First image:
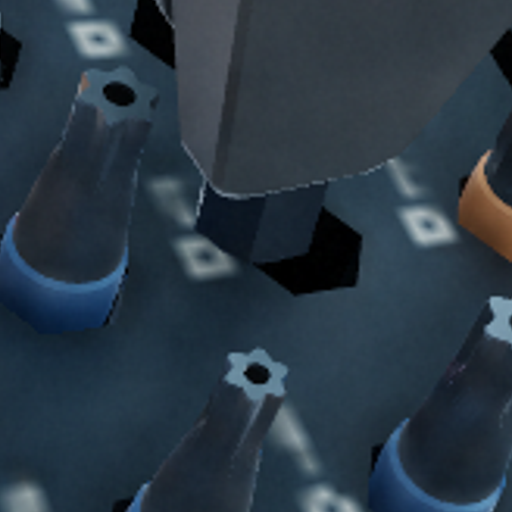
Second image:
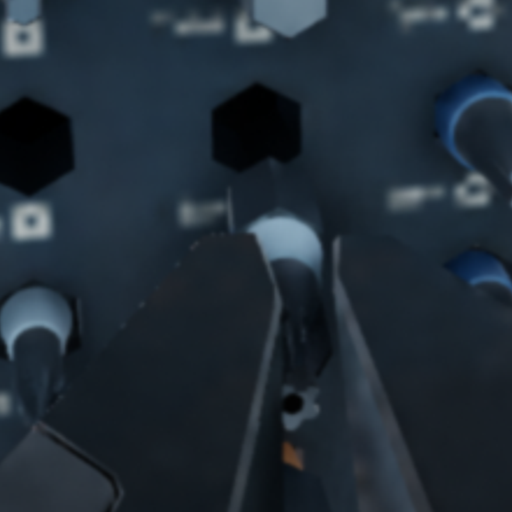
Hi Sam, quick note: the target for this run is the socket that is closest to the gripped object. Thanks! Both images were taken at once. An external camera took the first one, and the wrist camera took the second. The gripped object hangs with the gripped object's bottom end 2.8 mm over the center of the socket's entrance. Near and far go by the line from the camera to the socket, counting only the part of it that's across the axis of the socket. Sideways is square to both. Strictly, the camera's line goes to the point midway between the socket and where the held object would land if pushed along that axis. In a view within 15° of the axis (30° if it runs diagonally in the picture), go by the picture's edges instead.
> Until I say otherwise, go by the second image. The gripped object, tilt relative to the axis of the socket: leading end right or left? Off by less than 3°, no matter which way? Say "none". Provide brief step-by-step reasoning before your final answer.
Leading end at (269, 197)
20 mm back along its center line: (292, 331)
If it were straight, that would be at (321, 318)
The difference has a component of 32.2 px left
At about 15.5 px/mm, that's 32.2 / 15.5 = 2.1 mm
Its rear end leans asin(2.1 / 20) = 6° that way, so its leading end points right
Answer: right

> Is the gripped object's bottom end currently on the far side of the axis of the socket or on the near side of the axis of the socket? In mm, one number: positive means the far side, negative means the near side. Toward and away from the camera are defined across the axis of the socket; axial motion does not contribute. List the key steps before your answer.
The second image: leading end at (269, 197), socket at (257, 131)
The first image: leading end at (251, 227), socket at (302, 245)
Let g be the gap along the axis, d the offset away from the second image's camera, and s the offset to the right in the second image
s ≈ -1.3 mm
In the second image it looks 4.9 mm out along the axis: 0.38 g + 0.92 d + 0.01 s = 4.9
In the first image it looks -0.2 mm out along the axis: 0.71 g - 0.63 d - 0.31 s = -0.2
Solving: g = 2.8 mm, d = 4.2 mm
Answer: 4.2

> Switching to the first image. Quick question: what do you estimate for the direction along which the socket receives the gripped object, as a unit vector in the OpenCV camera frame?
[-0.39, 0.68, 0.62]

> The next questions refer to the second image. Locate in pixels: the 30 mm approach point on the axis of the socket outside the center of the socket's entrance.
(340, 308)

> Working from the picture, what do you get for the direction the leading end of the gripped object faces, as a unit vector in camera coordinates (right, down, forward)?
[-0.04, -0.24, 0.97]

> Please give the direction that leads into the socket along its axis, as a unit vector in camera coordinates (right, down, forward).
[-0.14, -0.20, 0.97]

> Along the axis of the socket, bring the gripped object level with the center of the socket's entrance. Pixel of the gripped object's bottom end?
(263, 183)

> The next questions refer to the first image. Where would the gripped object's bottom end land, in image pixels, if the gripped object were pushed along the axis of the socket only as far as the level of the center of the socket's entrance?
(238, 260)
